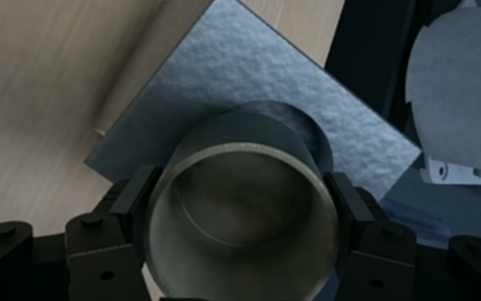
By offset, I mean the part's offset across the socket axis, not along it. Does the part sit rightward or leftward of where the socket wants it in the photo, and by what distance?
Leftward, 8.8 mm

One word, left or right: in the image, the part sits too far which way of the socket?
left

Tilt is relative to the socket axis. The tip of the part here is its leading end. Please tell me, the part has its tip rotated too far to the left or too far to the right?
Too far to the right.

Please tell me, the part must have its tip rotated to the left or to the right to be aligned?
To the left.

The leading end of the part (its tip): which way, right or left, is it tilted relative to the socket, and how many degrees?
Right, 4°

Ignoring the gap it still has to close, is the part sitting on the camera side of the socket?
Yes

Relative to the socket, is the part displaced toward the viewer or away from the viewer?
Toward the viewer

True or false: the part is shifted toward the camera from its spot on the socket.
True
